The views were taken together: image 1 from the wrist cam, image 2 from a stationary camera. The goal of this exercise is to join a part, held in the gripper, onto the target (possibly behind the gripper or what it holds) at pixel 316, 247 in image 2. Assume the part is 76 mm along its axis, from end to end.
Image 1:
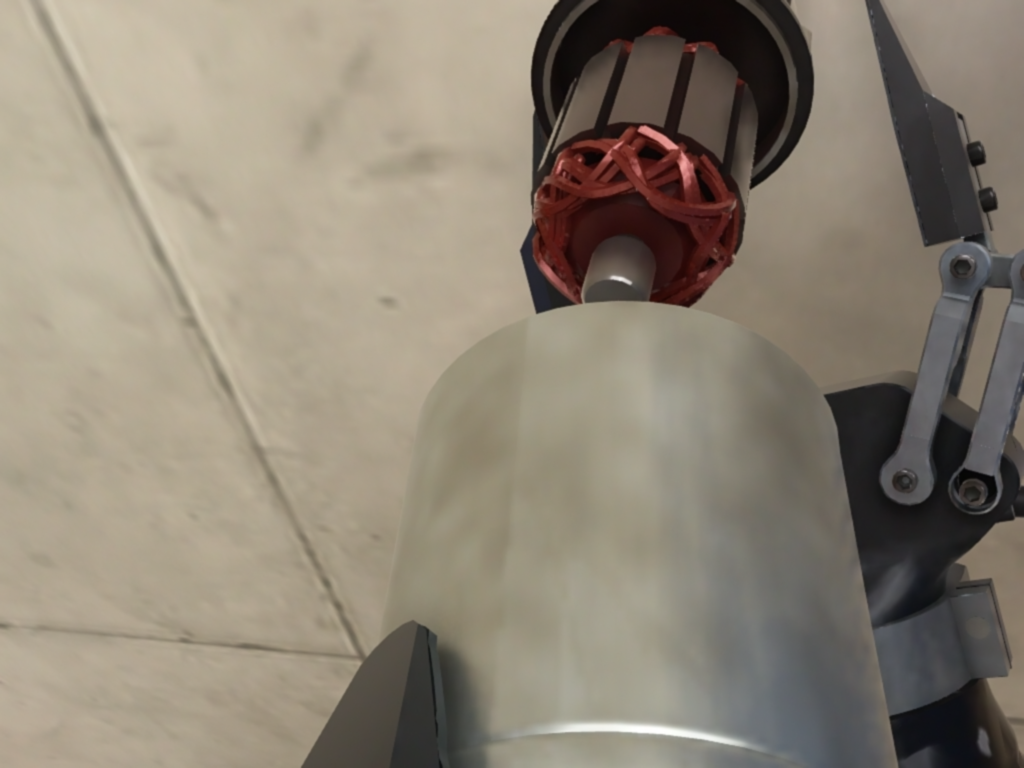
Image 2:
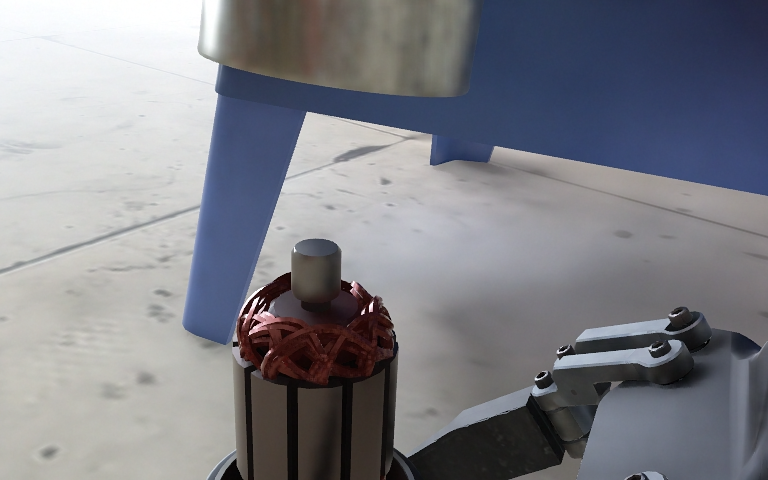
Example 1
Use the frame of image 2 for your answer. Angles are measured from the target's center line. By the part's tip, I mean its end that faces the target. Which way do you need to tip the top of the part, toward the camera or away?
toward
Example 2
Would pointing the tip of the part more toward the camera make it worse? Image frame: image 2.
Yes
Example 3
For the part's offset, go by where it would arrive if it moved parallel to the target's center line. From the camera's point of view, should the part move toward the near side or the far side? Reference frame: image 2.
Toward the near side.
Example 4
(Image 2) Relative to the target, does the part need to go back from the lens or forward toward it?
Forward toward the lens, 7.5 mm.
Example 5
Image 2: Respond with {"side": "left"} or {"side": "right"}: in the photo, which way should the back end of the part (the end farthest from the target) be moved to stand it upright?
{"side": "left"}
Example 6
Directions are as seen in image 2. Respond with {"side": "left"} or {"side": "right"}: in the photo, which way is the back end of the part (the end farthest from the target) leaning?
{"side": "right"}
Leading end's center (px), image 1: (622, 462)
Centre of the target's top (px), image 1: (613, 302)
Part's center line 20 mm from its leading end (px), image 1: (621, 577)
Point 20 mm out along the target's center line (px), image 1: (593, 382)
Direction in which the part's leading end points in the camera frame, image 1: [0.07, -0.69, 0.72]
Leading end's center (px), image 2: (335, 69)
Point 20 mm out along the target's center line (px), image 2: (317, 163)
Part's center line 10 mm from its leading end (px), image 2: (341, 23)
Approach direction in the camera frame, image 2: [-0.04, 0.91, 0.40]
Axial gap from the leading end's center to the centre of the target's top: 39.2 mm
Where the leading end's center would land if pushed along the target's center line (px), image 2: (332, 234)
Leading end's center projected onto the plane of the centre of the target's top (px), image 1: (659, 290)
